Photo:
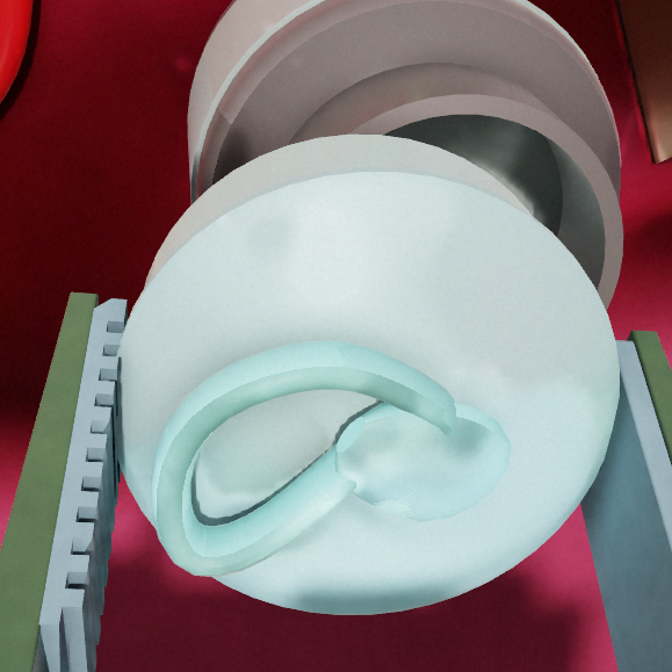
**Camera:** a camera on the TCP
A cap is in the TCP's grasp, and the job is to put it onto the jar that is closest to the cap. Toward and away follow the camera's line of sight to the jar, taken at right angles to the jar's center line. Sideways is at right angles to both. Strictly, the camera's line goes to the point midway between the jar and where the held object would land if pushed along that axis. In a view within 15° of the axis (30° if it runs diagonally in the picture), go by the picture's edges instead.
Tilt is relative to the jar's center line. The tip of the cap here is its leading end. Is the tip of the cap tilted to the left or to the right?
The tip is tilted to the right.
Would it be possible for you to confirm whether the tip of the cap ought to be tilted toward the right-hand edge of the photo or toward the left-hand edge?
It ought to be tilted toward the left-hand edge.
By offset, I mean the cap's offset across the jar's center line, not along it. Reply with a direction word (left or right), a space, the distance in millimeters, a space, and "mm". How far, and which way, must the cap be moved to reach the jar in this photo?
right 17.9 mm
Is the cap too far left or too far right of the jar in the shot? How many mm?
Left, 17.9 mm
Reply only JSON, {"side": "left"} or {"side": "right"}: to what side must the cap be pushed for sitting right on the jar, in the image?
{"side": "right"}
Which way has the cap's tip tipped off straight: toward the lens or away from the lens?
Away from the lens, by 3°.
